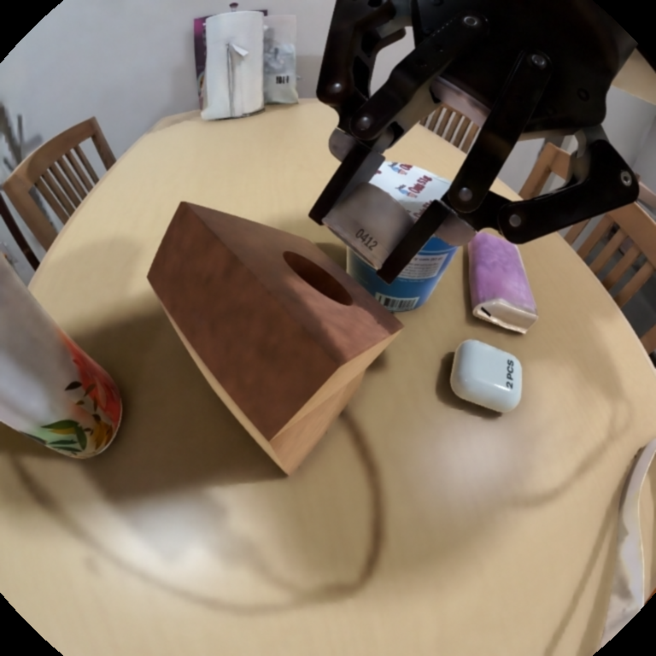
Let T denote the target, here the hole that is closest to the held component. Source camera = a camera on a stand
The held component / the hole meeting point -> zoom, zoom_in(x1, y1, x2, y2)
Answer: zoom_in(220, 160, 410, 350)
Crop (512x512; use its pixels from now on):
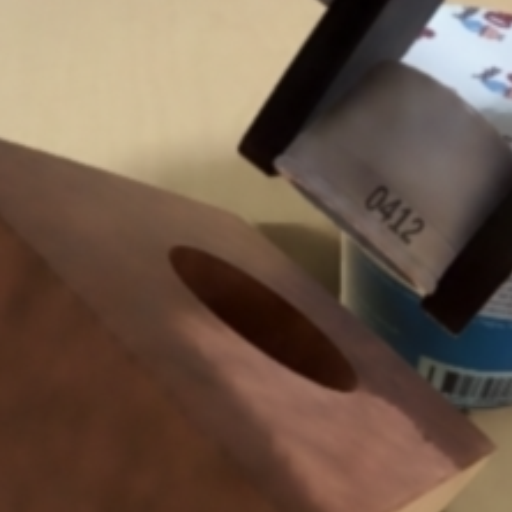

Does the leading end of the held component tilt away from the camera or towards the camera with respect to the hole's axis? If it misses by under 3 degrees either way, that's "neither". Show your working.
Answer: If it were straight, the held component would be seen about 85° from end-on
It's seen about 94° from end-on
Its rear end leans 94 - 85 = 9° away from the camera, so its leading end points towards the camera
Final answer: Towards

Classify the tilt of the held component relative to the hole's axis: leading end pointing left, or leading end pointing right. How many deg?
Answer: 3 degrees left

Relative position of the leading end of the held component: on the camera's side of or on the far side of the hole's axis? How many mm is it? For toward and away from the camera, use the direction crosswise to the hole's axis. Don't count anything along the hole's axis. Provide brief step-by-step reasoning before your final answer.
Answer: Leading end at (353, 234), hole at (266, 315)
Gap along the axis ≈ 15.8 mm
Pushed straight in, it lands at (290, 314)
Its miss has a component of 15.9 px away from the camera
Scale that way ≈ 1.53 px/mm
Offset = 15.9 / 1.53 = 10.4 mm
Final answer: 10.4 mm to the far side

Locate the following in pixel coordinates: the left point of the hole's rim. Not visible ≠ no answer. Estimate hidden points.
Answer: (173, 246)

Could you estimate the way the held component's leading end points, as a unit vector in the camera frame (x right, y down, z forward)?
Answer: [-0.65, 0.73, 0.20]

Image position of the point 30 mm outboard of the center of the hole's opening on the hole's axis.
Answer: (398, 147)

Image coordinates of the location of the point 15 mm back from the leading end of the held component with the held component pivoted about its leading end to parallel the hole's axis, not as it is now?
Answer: (415, 156)
